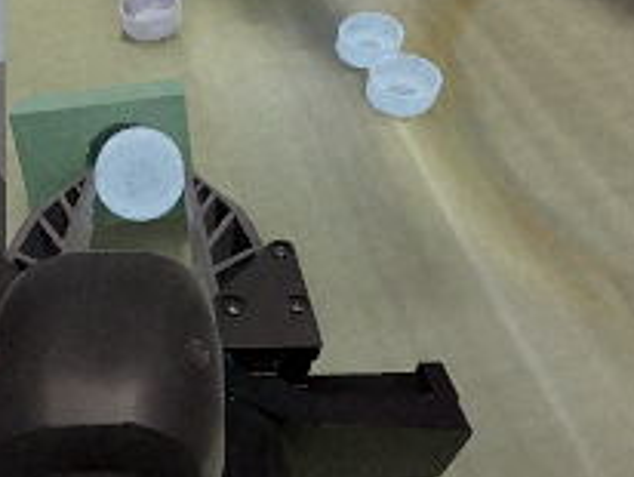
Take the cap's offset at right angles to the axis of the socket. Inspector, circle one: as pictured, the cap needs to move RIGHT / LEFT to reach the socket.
Left
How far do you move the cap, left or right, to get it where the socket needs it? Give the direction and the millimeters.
4.9 mm left
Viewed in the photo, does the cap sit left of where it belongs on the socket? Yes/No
No
